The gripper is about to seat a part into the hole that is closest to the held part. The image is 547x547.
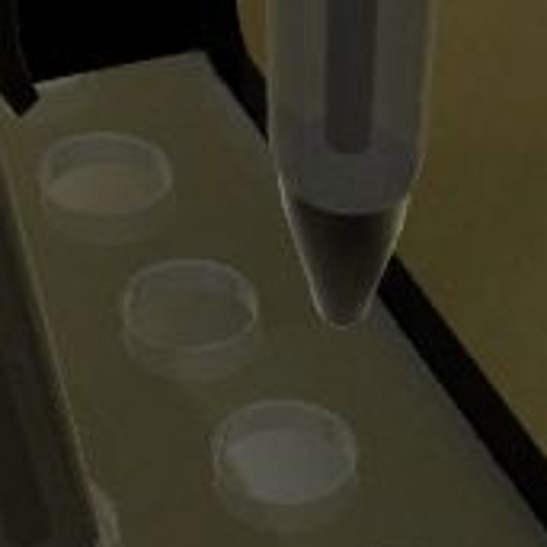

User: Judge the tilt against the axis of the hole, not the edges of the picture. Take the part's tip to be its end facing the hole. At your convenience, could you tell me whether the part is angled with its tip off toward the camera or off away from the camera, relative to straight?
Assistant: Away
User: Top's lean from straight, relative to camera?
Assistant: 7° toward the camera.
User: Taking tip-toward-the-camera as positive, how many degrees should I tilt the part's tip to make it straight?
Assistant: 7 degrees
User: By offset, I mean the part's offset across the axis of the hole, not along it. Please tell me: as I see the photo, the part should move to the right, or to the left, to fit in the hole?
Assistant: To the left
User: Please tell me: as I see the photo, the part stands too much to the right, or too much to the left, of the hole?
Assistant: Too much to the right
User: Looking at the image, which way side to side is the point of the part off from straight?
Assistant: Left
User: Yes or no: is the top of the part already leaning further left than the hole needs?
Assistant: no
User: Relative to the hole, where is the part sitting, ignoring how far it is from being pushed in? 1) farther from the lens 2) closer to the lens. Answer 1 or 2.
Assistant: 1
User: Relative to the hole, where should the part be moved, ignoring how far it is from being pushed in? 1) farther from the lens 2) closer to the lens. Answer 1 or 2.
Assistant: 2
